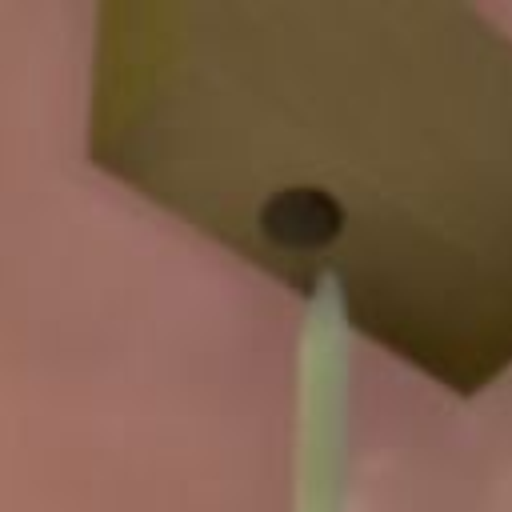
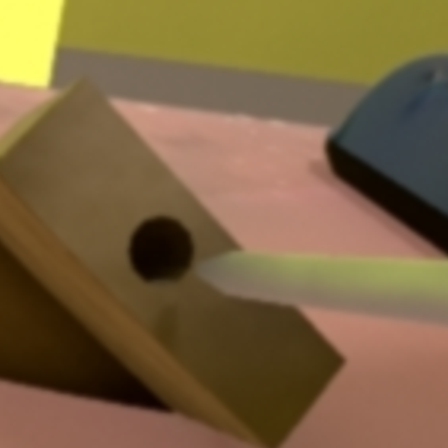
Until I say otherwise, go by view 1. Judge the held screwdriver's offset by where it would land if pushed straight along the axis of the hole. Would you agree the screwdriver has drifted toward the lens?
No

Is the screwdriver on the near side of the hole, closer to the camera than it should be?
No

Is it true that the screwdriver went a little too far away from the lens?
Yes

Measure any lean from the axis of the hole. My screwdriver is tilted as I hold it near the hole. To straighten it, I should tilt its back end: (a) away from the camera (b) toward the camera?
b

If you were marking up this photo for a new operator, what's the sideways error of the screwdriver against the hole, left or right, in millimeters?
Right, 2.5 mm
